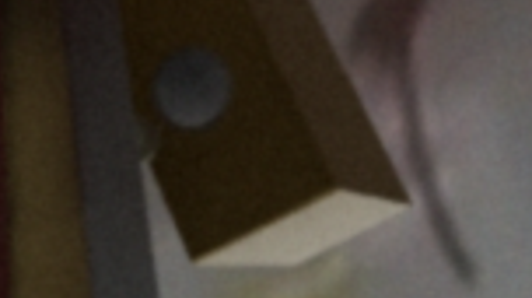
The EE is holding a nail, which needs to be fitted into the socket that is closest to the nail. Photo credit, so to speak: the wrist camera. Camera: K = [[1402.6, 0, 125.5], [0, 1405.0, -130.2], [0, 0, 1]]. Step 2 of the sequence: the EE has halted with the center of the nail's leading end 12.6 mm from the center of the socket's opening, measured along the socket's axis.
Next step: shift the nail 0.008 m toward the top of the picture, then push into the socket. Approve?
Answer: Not yet. Swing the nail's rear end 17° toward the bottom of the picture and 6° nearer to the camera, pivoting on its leading end. Then make that move, and guide it straight in.
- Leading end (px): (137, 142)
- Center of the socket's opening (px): (192, 89)
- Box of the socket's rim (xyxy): [157, 52, 227, 126]
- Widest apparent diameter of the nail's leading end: 51 px
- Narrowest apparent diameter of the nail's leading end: 43 px
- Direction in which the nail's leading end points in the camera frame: [0.34, 0.53, 0.77]
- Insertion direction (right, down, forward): [0.36, 0.25, 0.90]
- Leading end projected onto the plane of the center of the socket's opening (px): (172, 149)
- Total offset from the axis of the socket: 0.008 m
